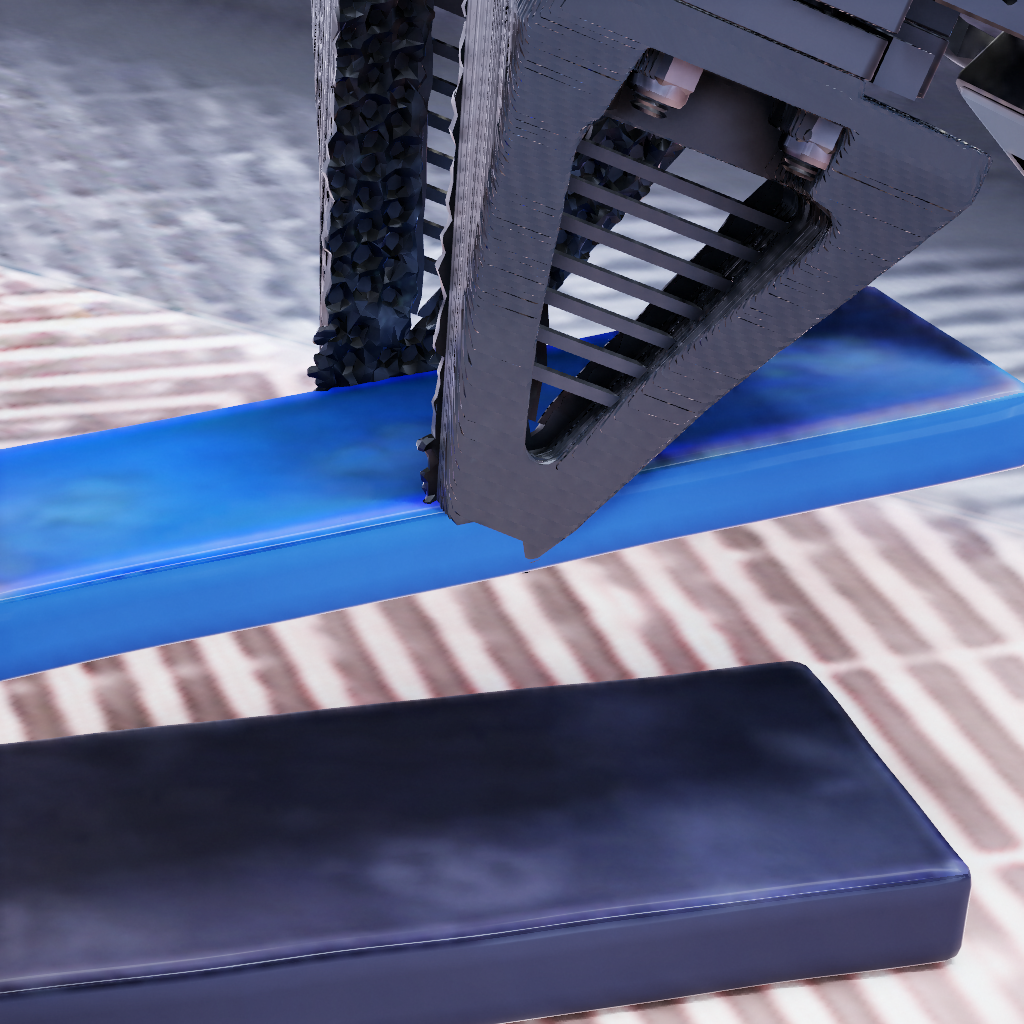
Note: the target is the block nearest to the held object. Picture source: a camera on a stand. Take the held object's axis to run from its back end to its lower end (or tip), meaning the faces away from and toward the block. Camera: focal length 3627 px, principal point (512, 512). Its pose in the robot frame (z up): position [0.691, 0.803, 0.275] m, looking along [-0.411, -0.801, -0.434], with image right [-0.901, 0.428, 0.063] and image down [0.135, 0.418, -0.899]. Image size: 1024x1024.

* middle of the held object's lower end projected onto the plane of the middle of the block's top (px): (448, 804)
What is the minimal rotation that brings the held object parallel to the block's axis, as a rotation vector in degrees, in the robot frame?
[-8, -6, 0]
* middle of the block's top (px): (419, 809)
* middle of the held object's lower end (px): (467, 508)
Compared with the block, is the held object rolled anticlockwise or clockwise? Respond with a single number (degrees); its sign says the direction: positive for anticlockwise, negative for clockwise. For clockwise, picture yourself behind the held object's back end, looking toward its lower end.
0.7
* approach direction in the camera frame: [-0.06, 0.90, 0.43]
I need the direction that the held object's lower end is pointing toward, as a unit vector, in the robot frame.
[-0.10, 0.13, -0.99]
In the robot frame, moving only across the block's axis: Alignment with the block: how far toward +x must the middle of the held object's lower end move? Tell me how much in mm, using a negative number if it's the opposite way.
4
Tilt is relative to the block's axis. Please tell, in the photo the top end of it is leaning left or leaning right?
left
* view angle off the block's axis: 59.5 degrees
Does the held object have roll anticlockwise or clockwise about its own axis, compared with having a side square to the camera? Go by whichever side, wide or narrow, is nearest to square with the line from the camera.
anticlockwise
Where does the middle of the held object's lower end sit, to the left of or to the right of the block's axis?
right
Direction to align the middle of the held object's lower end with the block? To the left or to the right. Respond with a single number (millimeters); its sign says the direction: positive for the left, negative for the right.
4
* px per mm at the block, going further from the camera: 3.6
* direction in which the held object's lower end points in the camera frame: [0.09, 0.93, 0.36]
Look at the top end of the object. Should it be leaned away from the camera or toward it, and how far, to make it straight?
Toward the camera, 4.5 degrees
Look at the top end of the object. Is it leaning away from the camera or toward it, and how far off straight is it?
Away from the camera, 4.5 degrees
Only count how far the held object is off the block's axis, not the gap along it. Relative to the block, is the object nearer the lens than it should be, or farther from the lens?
Farther
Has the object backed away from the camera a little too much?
Yes
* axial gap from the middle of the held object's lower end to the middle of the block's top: 46 mm
